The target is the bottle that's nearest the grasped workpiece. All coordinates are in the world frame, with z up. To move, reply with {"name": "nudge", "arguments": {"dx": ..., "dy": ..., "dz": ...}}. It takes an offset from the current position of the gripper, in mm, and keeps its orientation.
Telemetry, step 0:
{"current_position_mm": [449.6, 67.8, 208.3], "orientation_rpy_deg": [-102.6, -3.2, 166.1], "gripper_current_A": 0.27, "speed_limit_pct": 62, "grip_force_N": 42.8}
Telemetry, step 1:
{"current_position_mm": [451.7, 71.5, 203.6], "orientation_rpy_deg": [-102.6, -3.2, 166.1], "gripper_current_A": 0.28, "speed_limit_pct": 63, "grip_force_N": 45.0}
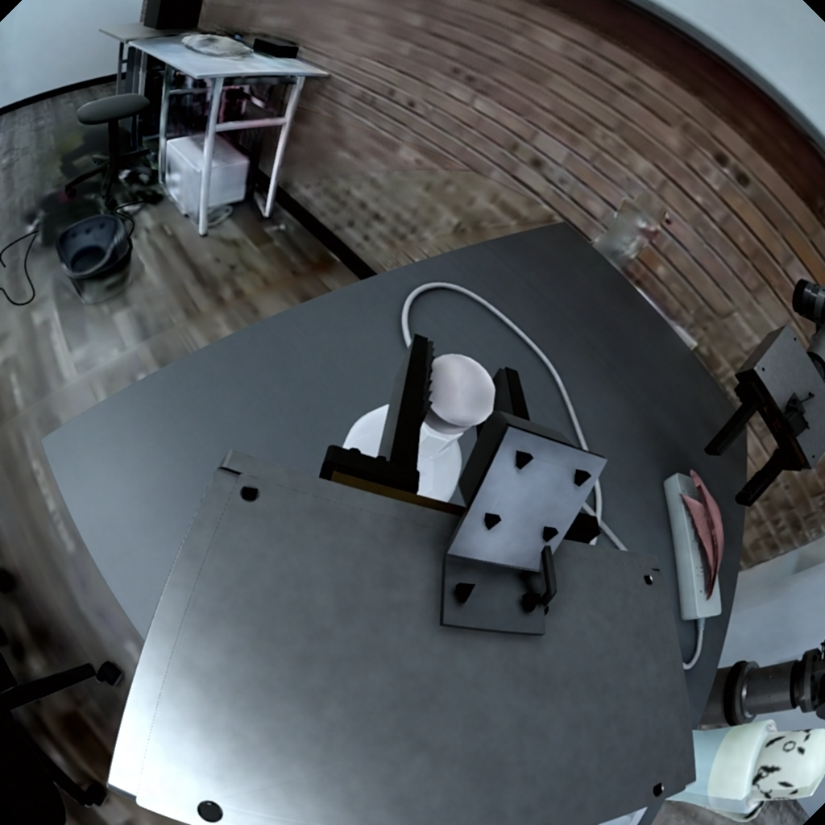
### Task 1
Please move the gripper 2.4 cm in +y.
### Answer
{"name": "nudge", "arguments": {"dx": 0.0, "dy": 24.0, "dz": 0.0}}
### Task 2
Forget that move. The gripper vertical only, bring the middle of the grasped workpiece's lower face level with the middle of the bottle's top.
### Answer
{"name": "nudge", "arguments": {"dx": 0.0, "dy": 0.0, "dz": -4.8}}
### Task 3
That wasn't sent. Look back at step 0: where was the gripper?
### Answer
[449.6, 67.8, 208.3]
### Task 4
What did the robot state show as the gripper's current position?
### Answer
[451.7, 71.5, 203.6]
